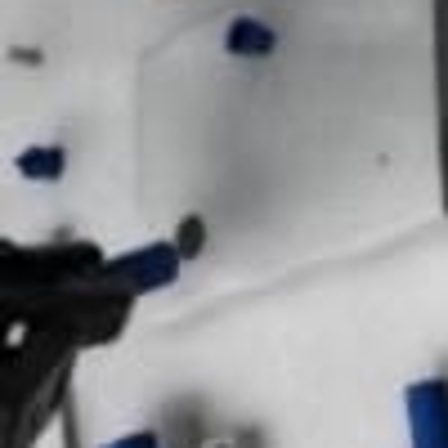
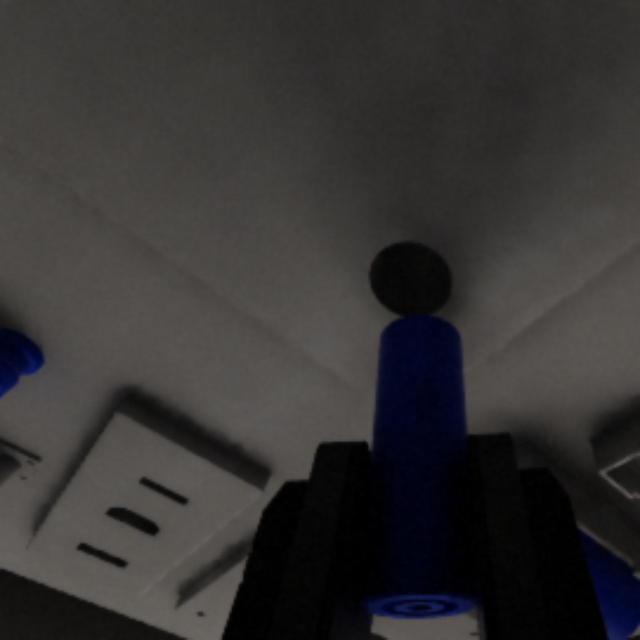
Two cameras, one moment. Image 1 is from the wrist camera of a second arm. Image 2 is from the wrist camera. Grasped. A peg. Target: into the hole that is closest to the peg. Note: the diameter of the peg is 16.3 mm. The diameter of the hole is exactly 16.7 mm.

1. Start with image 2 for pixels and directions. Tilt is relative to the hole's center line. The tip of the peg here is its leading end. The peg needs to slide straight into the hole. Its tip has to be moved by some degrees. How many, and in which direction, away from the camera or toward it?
12 degrees, away from the camera.
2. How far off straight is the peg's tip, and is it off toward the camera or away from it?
12°, toward the camera
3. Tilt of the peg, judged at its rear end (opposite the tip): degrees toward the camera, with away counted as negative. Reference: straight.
-12°
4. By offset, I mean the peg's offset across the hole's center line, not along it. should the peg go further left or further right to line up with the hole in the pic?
further left
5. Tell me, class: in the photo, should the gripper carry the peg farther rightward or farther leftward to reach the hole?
It should carry it farther leftward.
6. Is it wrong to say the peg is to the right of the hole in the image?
No
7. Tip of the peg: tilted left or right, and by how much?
Left by 9°
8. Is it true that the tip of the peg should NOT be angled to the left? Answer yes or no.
yes
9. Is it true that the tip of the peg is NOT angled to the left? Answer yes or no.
no
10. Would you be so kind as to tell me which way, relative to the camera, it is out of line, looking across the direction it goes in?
Away from the camera
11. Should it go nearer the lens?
Yes
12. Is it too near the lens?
No
